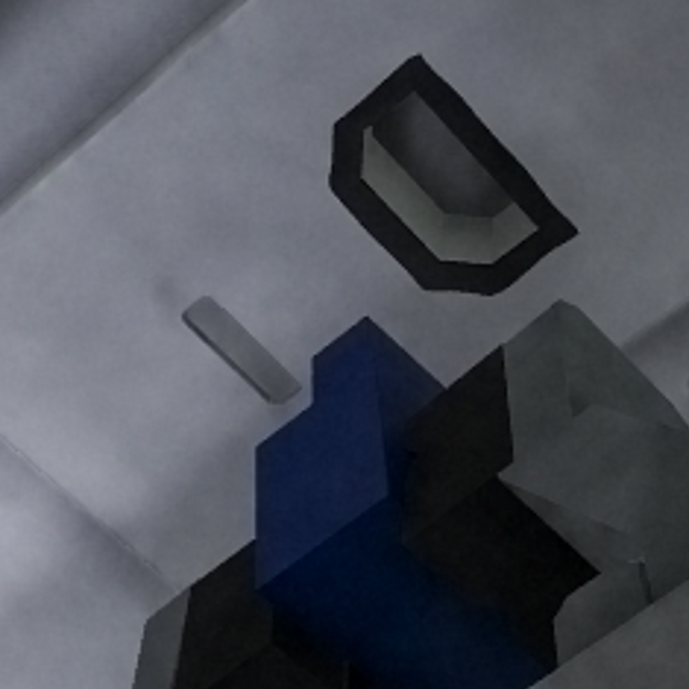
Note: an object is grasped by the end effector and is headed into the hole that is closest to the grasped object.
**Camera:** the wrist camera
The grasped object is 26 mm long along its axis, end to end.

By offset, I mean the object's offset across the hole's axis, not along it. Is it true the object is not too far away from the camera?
No

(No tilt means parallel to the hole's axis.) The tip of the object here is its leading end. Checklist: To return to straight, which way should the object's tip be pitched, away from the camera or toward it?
The tip should be pitched 3° away from the camera.

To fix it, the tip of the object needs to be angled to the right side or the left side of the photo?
It needs to be angled to the right side.

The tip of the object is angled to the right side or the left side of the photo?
It is angled to the left side.

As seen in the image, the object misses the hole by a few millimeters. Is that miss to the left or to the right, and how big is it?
To the left, 1.1 mm

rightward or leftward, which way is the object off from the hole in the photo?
leftward

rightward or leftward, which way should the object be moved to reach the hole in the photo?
rightward
